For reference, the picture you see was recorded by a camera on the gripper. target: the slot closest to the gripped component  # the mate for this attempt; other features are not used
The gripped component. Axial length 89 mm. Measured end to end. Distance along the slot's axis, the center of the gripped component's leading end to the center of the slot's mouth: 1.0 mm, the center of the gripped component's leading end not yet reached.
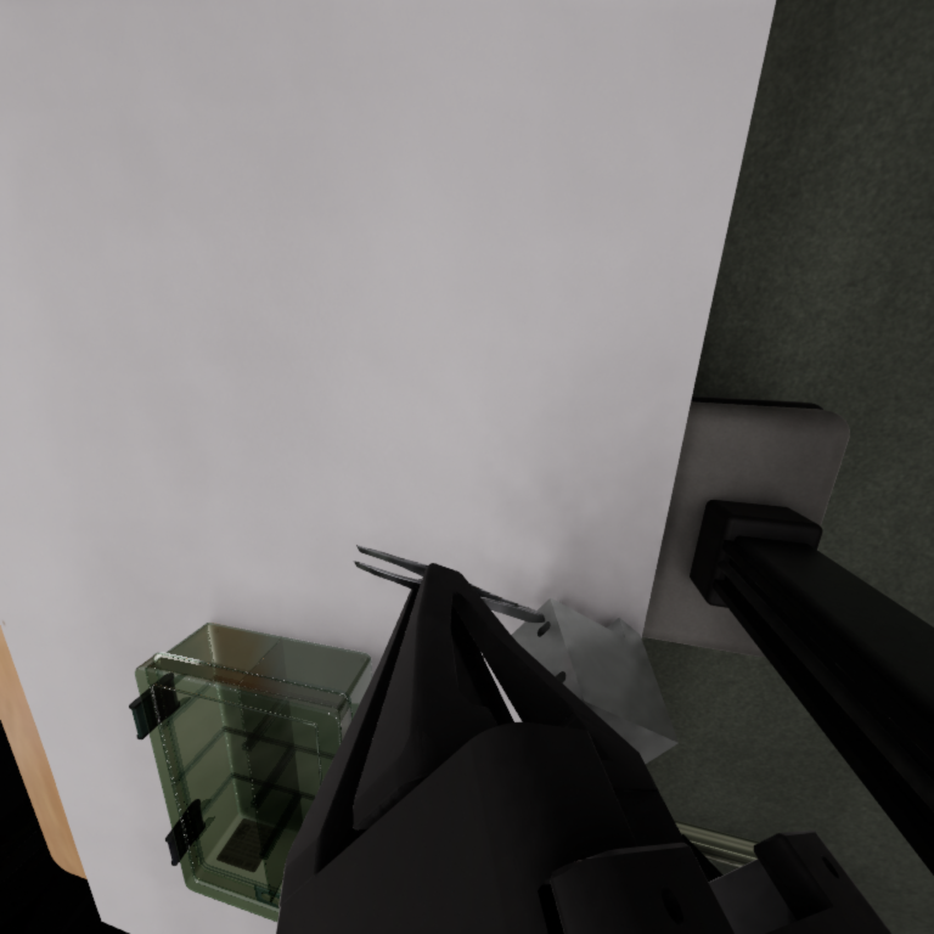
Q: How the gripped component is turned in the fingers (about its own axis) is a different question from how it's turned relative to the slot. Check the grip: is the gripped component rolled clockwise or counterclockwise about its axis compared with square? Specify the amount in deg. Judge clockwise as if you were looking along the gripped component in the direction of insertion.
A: Clockwise, 12°

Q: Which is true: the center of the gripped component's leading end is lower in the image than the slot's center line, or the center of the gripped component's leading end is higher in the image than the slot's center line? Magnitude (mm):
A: Higher, 3.4 mm

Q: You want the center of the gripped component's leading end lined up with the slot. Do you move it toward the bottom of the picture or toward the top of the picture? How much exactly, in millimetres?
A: Down, 3.4 mm

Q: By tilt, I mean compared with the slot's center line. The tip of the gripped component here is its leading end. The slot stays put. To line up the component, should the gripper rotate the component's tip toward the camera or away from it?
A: Rotate the tip 7° toward the camera.

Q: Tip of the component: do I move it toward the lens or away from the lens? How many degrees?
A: Toward the lens, 7°

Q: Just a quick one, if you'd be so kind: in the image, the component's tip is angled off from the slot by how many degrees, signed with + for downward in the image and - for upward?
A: -6°

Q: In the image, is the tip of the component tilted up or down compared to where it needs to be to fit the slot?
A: up

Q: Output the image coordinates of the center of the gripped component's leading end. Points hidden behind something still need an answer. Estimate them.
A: [543, 620]

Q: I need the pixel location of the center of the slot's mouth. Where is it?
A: [543, 629]

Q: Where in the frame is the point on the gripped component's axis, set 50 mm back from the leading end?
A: [449, 587]

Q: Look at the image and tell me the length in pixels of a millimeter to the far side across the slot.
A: 1.5

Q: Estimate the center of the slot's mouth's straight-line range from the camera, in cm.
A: 17.6 cm

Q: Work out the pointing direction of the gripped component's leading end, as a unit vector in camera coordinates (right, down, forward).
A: [0.80, 0.42, 0.42]

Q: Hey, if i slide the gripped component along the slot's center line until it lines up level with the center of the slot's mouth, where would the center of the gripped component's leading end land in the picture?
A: [545, 621]

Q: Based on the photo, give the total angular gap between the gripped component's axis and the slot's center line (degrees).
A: 9°
